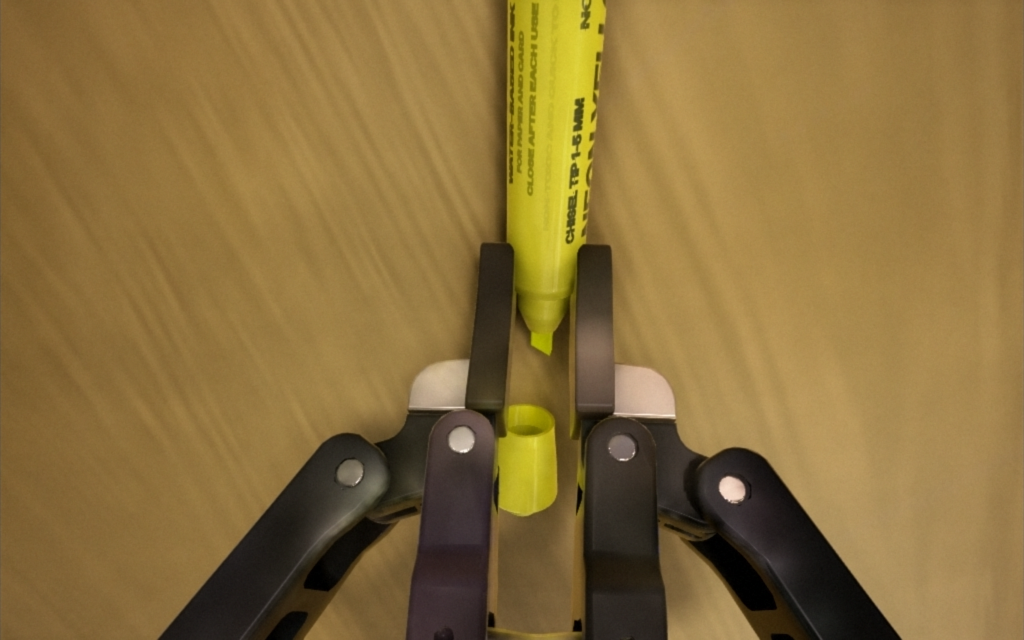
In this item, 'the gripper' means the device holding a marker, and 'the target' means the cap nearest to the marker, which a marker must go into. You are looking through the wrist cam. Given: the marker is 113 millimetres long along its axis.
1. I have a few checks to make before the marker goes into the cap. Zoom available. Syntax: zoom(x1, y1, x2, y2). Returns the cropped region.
zoom(420, 230, 710, 520)
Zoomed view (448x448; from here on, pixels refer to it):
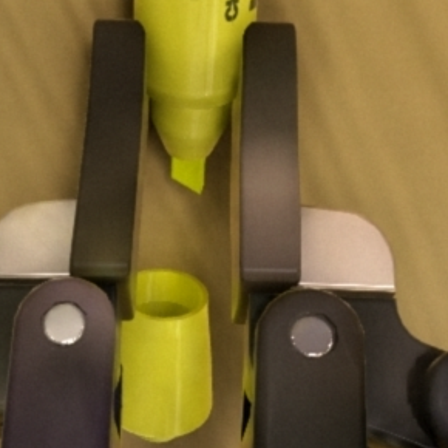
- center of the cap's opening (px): (163, 293)
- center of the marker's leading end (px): (193, 187)
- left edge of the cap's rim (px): (123, 291)
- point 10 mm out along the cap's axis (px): (165, 241)
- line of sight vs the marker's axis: 51 degrees
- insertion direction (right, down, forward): [-0.03, 0.90, 0.43]
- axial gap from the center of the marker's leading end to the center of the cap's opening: 18.3 mm
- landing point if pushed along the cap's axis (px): (187, 284)
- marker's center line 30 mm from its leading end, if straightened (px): (203, 4)
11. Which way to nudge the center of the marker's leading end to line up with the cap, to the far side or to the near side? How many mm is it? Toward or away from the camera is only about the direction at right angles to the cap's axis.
near side, 3.0 mm
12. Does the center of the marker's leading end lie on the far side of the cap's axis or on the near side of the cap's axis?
far side
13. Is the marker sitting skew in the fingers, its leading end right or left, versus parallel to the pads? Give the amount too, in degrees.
0 degrees
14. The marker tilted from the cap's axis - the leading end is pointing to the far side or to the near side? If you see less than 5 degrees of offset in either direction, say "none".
far side
